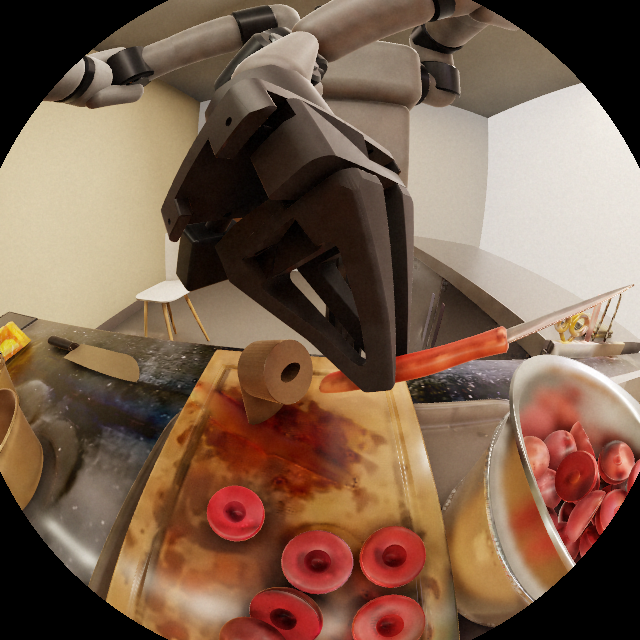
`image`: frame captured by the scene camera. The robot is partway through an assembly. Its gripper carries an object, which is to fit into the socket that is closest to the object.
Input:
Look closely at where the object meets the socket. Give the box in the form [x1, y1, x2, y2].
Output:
[220, 260, 450, 490]
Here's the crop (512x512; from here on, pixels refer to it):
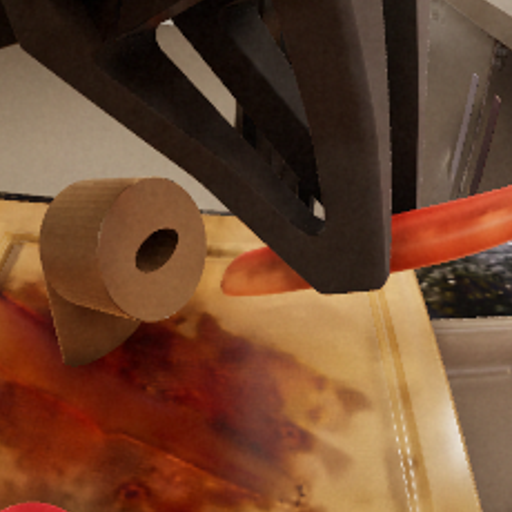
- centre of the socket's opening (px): (157, 249)
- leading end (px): (236, 275)
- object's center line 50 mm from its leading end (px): (425, 236)
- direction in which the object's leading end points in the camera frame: [-0.68, 0.30, 0.67]
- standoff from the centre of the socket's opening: 25.9 mm
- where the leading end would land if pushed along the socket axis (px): (162, 266)
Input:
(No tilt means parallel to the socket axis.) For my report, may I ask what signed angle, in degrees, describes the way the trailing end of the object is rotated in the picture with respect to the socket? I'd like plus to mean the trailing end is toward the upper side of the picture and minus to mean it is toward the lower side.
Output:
+11.5°
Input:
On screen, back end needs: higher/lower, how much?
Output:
Lower, 11.5°
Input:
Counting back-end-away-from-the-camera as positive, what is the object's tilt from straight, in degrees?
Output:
-7.1 degrees
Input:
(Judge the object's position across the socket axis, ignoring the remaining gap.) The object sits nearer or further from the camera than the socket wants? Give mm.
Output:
Further, 2.6 mm.
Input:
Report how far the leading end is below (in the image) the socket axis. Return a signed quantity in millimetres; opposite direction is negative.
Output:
4.4
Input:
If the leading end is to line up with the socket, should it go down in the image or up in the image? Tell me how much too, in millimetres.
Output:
up, 4.4 mm
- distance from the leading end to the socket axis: 5.1 mm
